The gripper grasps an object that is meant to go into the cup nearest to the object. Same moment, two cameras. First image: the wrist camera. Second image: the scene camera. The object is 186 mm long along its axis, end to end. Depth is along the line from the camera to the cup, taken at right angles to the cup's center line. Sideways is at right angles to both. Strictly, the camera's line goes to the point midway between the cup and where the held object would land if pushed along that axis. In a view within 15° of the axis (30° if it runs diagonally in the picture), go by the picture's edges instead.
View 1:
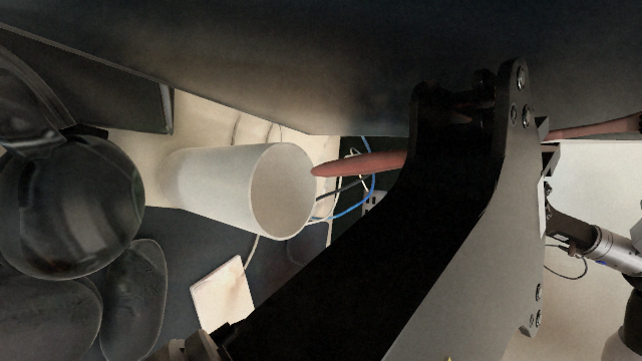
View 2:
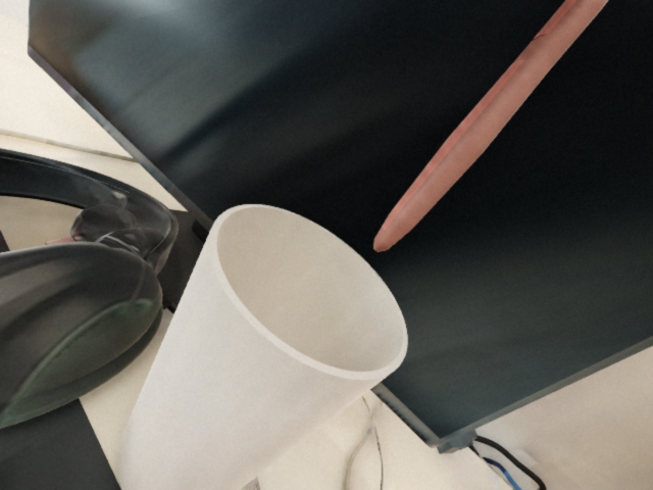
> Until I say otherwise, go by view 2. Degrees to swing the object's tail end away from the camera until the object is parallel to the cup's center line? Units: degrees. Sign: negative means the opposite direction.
-9
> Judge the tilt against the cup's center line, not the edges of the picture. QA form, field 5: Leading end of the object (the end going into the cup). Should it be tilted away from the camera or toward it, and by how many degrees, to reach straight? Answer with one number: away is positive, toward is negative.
9°
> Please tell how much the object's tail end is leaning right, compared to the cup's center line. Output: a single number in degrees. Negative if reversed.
+1
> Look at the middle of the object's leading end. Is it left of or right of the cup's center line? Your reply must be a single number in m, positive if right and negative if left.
+0.0113
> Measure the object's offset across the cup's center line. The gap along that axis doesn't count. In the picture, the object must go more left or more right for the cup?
More left
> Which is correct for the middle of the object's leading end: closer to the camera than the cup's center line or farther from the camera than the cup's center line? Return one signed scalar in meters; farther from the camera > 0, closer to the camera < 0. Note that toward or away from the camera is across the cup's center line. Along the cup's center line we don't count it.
+0.0155
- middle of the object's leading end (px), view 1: (310, 172)
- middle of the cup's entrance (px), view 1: (287, 191)
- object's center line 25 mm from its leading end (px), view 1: (338, 167)
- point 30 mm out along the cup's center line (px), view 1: (319, 195)
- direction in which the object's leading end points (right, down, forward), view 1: [-0.81, 0.10, 0.58]
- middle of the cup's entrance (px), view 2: (320, 268)
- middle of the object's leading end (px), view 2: (375, 250)
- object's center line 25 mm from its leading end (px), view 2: (420, 196)
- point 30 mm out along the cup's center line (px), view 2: (374, 197)
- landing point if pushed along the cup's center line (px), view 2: (355, 274)
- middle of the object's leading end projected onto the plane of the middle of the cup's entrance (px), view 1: (298, 171)
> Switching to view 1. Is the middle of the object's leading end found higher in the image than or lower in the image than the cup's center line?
higher
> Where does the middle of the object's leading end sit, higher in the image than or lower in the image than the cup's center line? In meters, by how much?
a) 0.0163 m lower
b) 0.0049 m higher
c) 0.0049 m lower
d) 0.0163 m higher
d
